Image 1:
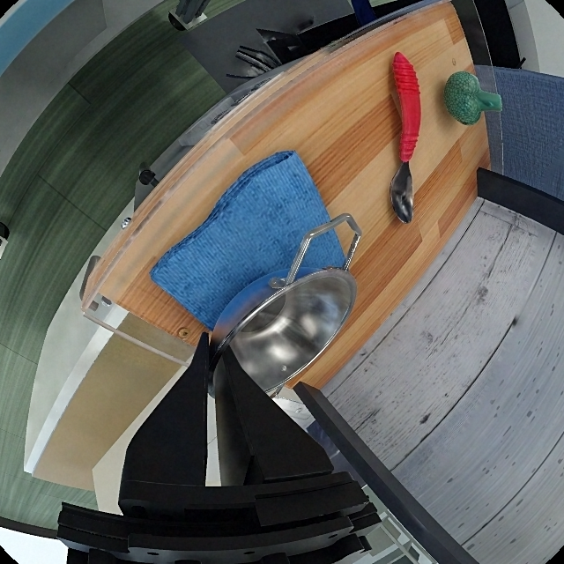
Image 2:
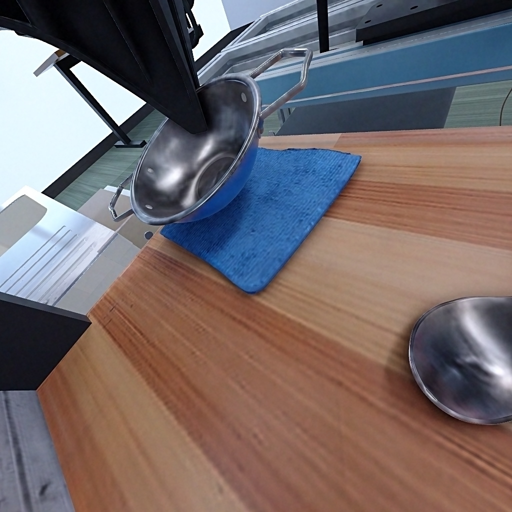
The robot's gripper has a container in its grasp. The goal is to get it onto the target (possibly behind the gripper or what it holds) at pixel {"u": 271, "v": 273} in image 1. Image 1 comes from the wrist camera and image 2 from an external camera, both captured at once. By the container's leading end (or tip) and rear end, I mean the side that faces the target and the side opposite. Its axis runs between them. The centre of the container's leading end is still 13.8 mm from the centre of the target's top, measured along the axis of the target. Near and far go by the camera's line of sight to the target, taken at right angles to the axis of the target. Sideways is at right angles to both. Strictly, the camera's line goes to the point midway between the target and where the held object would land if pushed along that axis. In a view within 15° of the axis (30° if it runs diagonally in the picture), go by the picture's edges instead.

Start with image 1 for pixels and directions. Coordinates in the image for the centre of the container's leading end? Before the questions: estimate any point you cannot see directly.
[260, 310]

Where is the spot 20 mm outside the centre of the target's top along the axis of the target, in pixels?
[287, 289]

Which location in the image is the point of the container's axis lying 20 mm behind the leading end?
[280, 334]

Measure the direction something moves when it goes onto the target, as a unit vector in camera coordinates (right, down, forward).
[-0.49, -0.46, 0.75]

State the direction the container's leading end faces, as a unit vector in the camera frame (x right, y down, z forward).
[-0.57, -0.60, 0.56]

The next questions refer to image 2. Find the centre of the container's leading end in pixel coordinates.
[217, 179]

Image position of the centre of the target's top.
[248, 196]

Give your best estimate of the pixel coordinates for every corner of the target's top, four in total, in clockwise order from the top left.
[243, 142], [363, 152], [258, 300], [157, 231]

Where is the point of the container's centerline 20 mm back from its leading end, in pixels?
[196, 158]

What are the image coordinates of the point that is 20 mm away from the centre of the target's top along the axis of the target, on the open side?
[236, 171]

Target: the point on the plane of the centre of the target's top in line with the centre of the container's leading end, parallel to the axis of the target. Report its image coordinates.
[226, 194]

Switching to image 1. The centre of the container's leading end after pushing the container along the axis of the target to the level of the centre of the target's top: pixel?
[251, 298]

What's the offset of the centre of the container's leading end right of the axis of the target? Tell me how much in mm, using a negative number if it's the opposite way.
-19

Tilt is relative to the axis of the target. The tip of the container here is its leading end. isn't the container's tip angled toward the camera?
yes

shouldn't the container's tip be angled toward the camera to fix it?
no

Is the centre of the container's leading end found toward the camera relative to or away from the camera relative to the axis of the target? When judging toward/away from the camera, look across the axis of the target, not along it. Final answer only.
away

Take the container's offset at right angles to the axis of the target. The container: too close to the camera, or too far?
Too far
